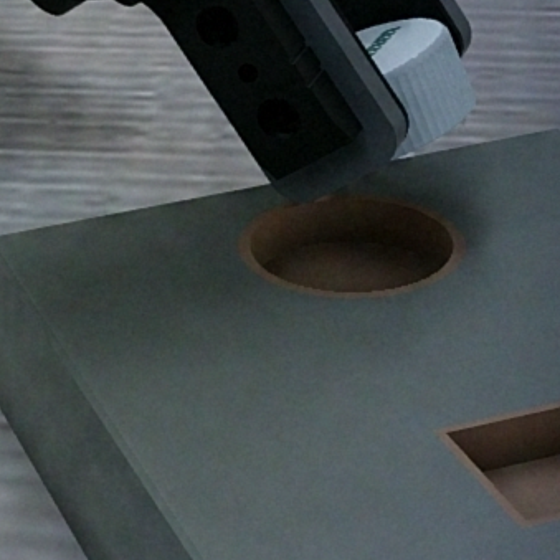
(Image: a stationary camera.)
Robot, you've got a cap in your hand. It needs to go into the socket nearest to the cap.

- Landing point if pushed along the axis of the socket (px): (379, 227)
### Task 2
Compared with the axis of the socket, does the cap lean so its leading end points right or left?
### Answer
Right
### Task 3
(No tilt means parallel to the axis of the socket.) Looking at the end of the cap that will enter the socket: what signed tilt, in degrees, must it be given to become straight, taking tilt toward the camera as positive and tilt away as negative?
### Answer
-7°
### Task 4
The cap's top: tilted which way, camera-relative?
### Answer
Away from the camera.
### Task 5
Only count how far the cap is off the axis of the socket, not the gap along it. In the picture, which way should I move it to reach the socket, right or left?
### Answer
left
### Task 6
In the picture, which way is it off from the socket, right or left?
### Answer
right
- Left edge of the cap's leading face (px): (287, 165)
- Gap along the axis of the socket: 16 mm
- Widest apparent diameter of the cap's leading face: 201 px
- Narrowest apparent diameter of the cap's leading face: 58 px
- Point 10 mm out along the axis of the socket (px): (351, 186)
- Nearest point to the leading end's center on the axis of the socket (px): (352, 148)
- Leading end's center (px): (380, 133)
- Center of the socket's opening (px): (350, 243)
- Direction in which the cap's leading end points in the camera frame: [0.39, 0.87, 0.30]
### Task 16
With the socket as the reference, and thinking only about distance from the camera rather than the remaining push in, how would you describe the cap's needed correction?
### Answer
Closer to the camera
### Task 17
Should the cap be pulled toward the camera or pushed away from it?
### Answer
pulled
